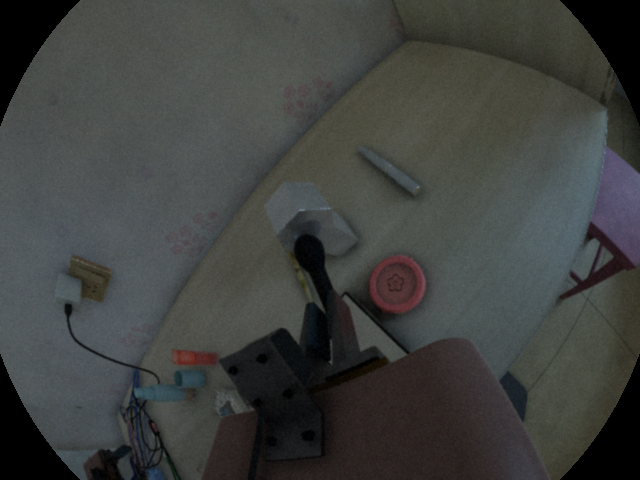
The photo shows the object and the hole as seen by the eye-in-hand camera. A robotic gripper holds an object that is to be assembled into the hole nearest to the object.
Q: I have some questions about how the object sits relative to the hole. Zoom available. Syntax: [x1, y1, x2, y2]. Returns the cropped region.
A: [230, 190, 350, 310]
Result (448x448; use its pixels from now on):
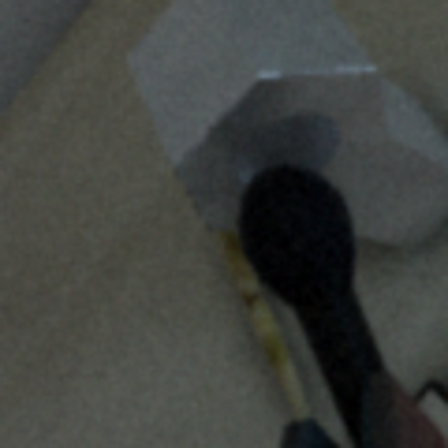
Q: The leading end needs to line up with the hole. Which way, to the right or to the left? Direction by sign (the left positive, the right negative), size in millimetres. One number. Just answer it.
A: -6.2
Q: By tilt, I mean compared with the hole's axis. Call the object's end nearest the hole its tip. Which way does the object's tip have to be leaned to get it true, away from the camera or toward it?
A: Away
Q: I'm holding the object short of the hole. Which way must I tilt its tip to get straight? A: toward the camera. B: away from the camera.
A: B
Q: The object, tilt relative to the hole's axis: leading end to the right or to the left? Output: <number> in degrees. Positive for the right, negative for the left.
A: +5
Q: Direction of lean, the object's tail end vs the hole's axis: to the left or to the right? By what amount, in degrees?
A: Left, 5°
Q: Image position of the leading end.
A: [272, 174]
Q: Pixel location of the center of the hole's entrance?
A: [290, 155]
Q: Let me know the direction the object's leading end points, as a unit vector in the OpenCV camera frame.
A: [-0.35, -0.78, 0.52]
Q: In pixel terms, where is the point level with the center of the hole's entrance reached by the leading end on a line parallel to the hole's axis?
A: [268, 166]
